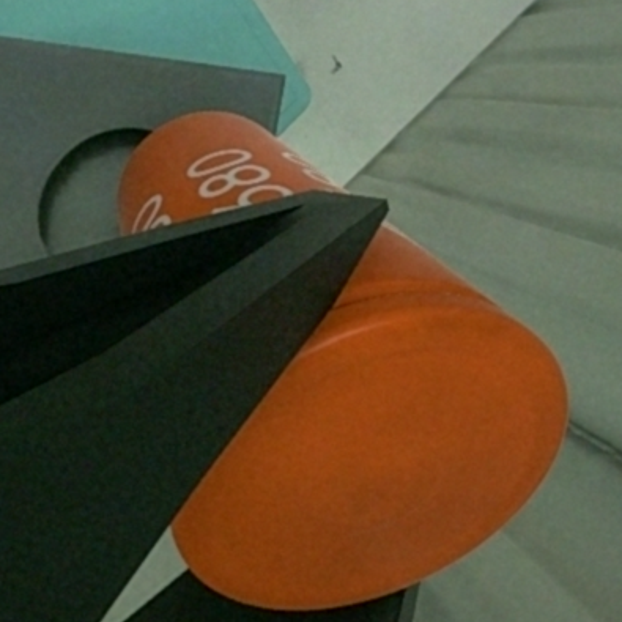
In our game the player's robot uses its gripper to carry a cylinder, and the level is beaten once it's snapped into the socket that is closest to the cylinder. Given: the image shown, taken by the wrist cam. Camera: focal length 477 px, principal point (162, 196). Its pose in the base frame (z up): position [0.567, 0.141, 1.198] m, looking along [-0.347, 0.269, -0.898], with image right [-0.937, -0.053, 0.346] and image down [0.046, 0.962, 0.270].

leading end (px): (205, 198)
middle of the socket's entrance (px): (128, 215)
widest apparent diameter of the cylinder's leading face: 178 px
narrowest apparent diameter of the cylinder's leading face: 157 px
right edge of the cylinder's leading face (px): (288, 196)
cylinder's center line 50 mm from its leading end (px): (276, 317)
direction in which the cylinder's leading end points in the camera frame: [-0.16, -0.39, 0.91]
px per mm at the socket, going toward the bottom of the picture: 3.3
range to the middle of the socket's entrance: 13.9 cm
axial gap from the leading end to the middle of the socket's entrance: 18.2 mm
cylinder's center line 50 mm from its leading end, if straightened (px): (333, 280)
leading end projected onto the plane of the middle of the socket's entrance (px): (178, 181)
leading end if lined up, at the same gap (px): (148, 237)
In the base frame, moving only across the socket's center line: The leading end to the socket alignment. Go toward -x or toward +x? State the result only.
+x
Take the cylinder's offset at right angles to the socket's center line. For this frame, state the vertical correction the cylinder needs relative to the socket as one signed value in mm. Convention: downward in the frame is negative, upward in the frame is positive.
-8.9 mm
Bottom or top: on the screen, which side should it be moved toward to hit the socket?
bottom
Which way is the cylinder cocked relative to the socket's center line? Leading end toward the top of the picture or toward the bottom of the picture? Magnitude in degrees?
up, 7 deg
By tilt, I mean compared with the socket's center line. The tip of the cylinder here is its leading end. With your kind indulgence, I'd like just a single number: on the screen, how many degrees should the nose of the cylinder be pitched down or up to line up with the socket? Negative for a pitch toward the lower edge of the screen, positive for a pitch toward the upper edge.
-7°
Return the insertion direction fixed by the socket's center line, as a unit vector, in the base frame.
[0.00, 0.00, -1.00]
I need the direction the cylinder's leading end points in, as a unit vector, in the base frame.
[-0.19, -0.13, -0.97]
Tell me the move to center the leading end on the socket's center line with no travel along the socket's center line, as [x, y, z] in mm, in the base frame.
[15.0, 9.8, 0.0]
